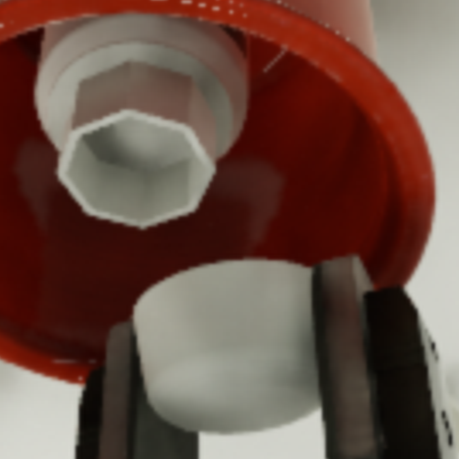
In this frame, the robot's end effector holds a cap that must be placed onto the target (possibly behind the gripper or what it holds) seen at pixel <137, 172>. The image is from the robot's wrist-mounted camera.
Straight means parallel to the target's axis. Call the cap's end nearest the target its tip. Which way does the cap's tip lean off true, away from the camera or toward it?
Toward
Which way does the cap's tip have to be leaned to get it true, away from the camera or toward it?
Away
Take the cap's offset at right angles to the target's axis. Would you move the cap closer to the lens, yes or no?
Yes
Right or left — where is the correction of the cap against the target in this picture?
Left
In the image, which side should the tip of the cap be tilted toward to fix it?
Right
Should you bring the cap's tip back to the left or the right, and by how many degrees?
The right, 7°
